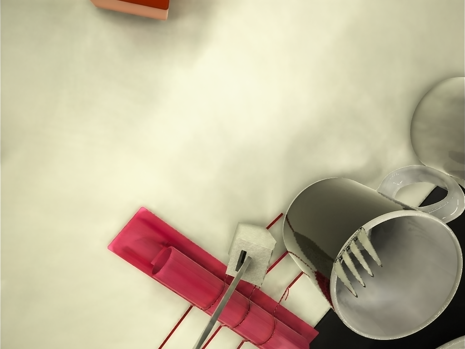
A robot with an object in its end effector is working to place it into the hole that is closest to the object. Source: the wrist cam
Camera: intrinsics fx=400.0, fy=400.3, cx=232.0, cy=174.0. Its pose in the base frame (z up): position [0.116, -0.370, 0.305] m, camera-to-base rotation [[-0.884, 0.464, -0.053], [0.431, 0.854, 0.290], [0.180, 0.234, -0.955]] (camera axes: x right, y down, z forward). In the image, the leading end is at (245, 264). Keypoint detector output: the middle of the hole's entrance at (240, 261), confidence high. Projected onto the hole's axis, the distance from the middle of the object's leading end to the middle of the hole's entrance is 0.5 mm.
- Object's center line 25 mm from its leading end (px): (239, 274)
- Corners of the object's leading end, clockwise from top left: (248, 255), (252, 258), (242, 272), (239, 269)
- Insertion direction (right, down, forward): [0.21, -0.07, 0.98]
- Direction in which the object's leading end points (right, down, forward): [0.20, -0.06, 0.98]
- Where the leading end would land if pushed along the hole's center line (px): (245, 263)

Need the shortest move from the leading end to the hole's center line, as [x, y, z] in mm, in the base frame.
[2.2, -2.8, -1.6]

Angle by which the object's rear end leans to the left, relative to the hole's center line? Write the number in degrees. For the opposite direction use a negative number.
-1

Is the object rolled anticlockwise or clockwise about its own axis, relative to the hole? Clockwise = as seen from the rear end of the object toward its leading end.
Clockwise

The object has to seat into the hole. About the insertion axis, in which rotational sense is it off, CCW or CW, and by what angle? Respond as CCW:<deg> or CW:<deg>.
CW:15

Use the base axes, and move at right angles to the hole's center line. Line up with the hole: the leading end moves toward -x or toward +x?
+x

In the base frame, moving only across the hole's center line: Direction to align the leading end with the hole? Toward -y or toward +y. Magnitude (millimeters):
3 mm -y
